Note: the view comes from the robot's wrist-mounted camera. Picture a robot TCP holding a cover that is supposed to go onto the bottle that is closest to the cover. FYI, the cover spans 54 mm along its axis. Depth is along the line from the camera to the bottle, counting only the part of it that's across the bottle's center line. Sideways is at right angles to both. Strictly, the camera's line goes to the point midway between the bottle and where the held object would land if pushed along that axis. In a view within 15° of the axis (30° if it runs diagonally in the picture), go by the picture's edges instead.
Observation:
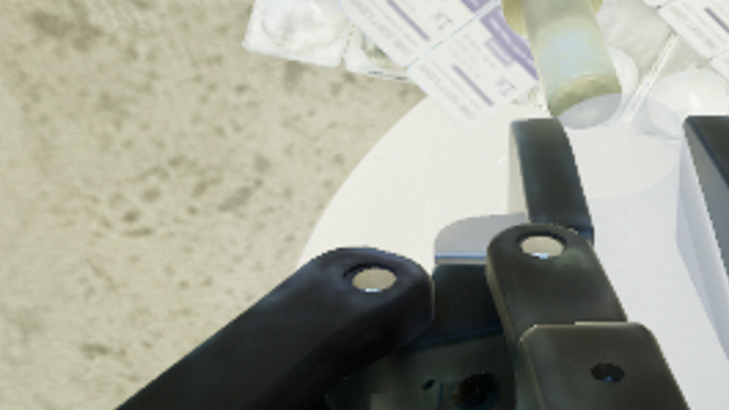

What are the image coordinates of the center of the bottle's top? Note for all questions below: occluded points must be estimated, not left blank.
(586, 104)
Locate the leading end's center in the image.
(612, 147)
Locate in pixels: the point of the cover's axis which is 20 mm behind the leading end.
(636, 247)
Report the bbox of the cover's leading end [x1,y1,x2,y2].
[540, 93, 685, 198]
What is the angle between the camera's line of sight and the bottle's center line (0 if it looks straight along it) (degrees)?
42
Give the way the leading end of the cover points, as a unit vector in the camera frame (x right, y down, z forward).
[-0.01, -0.65, 0.76]
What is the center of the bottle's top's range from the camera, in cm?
18.5 cm
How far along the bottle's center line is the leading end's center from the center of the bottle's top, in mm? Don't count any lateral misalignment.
13 mm
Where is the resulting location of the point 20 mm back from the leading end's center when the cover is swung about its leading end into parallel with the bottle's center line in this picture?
(644, 246)
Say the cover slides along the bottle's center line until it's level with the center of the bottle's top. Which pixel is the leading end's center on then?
(594, 93)
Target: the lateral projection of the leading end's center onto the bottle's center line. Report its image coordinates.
(603, 159)
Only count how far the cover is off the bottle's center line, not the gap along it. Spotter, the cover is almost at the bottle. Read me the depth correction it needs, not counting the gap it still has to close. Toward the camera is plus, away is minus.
-2 mm
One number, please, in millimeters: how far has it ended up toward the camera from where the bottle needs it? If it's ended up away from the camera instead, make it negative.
+2 mm
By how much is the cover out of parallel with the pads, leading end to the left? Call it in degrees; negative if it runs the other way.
1
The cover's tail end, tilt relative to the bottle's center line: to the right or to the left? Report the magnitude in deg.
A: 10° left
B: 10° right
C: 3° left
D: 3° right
C
